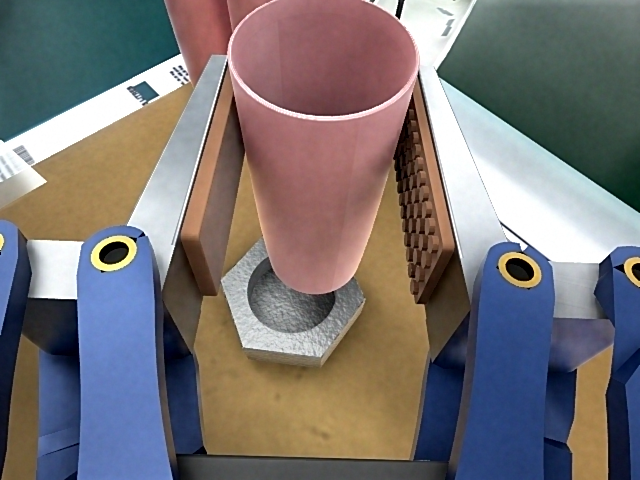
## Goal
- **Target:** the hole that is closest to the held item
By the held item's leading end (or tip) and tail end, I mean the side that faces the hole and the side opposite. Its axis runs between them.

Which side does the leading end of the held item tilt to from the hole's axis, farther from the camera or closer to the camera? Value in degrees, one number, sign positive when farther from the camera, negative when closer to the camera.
0.6
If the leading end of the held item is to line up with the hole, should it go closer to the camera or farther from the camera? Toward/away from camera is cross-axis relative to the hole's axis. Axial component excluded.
Closer
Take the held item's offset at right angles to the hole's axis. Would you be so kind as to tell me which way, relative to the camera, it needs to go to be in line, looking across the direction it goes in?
Toward the camera
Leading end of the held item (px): (314, 252)
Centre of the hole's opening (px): (292, 289)
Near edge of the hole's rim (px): (292, 333)
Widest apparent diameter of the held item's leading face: 90 px
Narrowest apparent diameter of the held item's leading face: 81 px
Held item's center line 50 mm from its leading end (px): (318, 176)
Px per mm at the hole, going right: 2.4
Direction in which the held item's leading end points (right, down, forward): [-0.03, 0.47, 0.88]
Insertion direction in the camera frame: [-0.02, 0.48, 0.88]
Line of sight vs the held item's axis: 26.3 degrees
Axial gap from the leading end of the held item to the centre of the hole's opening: 17.0 mm
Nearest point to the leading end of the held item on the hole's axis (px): (290, 272)
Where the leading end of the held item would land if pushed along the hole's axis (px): (314, 270)
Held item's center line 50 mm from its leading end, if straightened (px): (317, 174)
